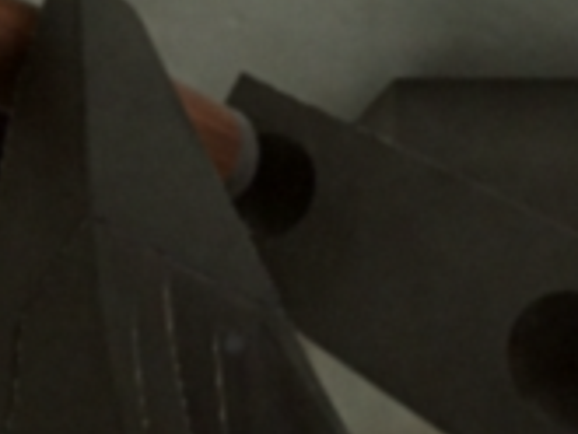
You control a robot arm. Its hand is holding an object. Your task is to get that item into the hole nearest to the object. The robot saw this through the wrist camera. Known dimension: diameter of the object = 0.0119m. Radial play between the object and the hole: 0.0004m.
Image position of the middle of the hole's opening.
[268, 183]

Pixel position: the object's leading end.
[224, 159]

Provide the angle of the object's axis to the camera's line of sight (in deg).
35 degrees

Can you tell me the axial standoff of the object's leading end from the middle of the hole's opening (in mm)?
4 mm

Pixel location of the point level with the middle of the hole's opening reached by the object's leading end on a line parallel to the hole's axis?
[242, 170]

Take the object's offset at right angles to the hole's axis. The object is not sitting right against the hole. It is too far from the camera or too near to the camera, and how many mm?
Too far from the camera, by 4 mm.

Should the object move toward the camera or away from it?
toward

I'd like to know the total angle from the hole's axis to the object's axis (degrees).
3 degrees
